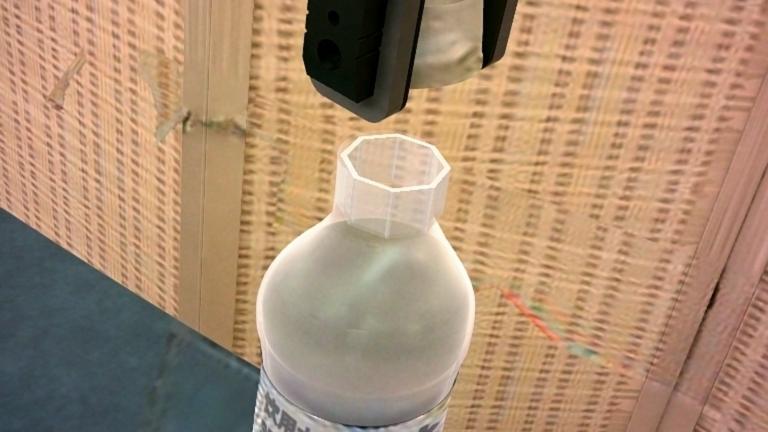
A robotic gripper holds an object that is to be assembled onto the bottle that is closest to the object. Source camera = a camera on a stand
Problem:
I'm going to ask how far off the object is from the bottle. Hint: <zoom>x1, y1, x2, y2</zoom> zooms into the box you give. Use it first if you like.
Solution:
<zoom>270, 0, 520, 250</zoom>
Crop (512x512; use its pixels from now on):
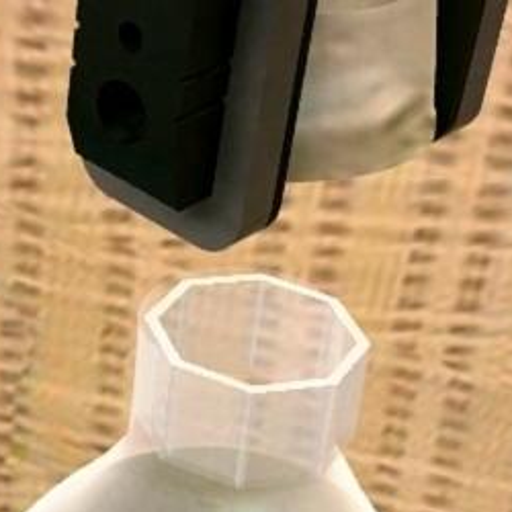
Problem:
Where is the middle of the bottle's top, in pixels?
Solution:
(257, 330)
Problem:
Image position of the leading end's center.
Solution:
(289, 127)
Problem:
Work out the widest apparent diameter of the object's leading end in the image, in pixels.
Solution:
289
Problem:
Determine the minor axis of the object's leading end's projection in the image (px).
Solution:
102
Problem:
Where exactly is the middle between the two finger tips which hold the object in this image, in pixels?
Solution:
(292, 103)
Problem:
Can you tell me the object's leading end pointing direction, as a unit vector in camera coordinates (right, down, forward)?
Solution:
[0.00, 0.87, 0.49]
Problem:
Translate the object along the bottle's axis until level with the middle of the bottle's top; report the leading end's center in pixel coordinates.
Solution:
(262, 320)
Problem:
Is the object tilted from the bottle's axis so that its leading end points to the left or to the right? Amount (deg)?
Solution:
7 degrees right
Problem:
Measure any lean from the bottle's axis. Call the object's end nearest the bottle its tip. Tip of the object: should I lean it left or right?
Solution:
Left.
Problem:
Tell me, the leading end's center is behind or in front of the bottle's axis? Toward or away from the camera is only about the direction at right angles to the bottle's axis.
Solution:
Behind
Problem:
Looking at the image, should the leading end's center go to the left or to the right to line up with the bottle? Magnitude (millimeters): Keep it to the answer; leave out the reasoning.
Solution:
0.4 mm left
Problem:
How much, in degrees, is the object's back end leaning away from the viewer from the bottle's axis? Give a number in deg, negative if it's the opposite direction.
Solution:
5
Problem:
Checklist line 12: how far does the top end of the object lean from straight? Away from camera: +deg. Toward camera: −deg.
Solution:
5°
